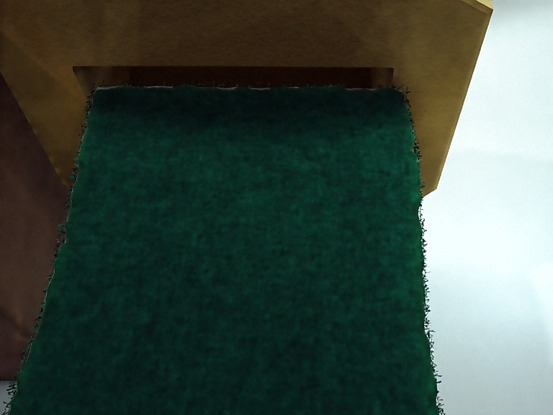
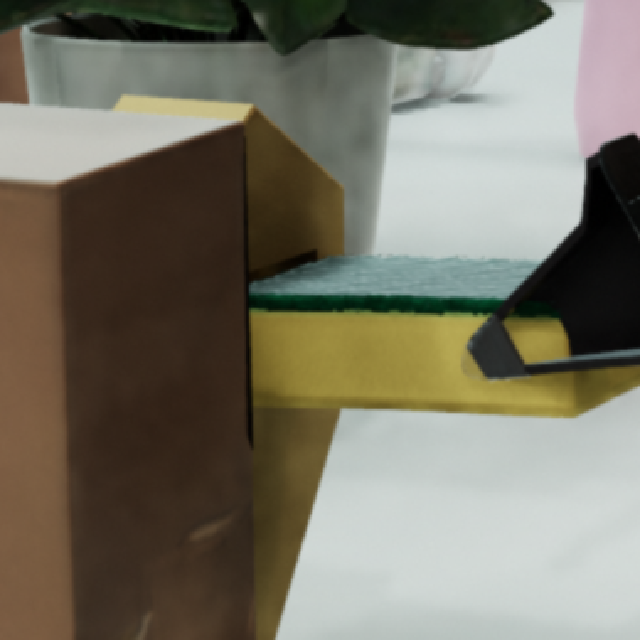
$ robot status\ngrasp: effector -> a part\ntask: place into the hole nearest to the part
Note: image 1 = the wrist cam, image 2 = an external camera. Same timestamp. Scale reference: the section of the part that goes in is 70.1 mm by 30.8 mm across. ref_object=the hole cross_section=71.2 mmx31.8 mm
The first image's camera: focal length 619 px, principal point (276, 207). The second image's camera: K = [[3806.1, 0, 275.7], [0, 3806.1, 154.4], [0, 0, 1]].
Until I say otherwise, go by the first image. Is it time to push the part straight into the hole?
No. Tilt the part's tail end 4 degrees away from the camera, pivoting on its leading end. Move the part 3.9 mm left and 0.5 mm away from the camera. Then slide it straight in.
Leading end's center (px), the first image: (252, 127)
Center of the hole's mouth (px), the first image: (236, 114)
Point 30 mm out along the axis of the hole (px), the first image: (225, 221)
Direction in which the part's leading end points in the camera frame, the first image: [0.03, -0.80, 0.60]
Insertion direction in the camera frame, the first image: [0.04, -0.84, 0.55]
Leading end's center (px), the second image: (275, 325)
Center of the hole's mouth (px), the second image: (256, 327)
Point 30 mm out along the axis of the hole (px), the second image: (355, 337)
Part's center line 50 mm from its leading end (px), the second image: (442, 330)
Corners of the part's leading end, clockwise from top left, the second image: (212, 291), (329, 251), (335, 358), (219, 404)
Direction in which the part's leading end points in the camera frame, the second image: [-0.89, 0.00, 0.46]
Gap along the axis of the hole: 3.7 mm
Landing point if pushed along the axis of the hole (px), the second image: (263, 324)
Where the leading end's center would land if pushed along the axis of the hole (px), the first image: (253, 115)

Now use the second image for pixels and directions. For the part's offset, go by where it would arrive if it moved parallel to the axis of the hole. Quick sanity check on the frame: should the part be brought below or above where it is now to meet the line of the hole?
Below

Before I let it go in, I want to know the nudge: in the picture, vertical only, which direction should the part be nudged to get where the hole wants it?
Down
